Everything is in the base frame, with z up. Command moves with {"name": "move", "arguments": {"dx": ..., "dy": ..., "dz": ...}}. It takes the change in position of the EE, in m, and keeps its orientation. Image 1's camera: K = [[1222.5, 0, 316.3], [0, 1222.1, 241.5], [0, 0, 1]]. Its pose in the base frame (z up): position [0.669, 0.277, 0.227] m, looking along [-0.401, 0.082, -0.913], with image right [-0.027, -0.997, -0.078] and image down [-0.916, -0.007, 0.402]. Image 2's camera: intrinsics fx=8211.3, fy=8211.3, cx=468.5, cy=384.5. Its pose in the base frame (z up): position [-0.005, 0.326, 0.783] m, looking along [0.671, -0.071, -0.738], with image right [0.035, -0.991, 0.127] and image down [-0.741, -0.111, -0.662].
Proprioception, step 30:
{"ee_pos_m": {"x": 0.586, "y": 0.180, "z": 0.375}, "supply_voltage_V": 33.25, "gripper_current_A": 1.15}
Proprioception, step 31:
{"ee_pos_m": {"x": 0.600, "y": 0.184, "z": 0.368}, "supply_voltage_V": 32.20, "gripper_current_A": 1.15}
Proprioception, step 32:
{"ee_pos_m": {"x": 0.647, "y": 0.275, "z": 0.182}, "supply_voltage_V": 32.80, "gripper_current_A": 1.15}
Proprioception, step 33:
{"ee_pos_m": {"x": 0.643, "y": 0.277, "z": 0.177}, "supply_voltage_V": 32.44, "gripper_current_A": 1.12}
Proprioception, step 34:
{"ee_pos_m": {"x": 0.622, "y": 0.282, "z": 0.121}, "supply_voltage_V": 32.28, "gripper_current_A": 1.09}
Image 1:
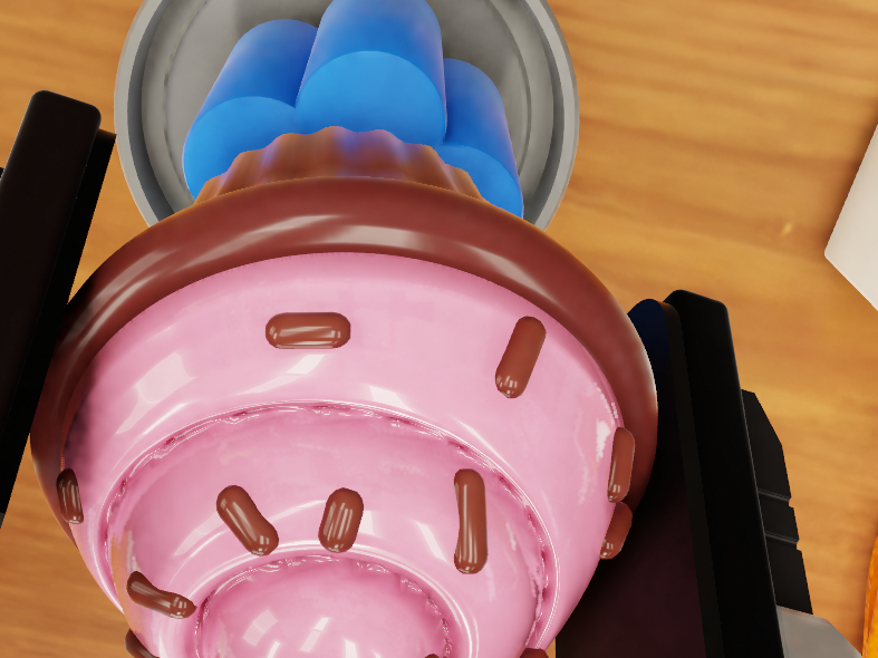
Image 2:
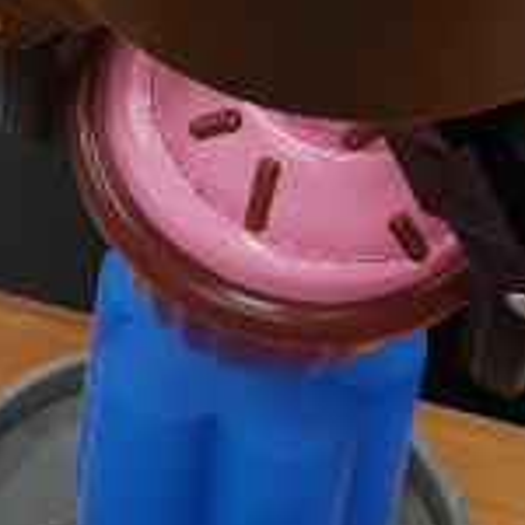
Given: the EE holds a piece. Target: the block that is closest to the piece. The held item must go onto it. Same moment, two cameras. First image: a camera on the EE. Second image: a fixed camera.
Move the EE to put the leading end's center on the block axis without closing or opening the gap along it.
{"name": "move", "arguments": {"dx": 0.000, "dy": 0.000, "dz": 0.000}}
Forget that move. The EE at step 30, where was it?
{"x": 0.586, "y": 0.180, "z": 0.375}
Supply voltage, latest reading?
32.28 V
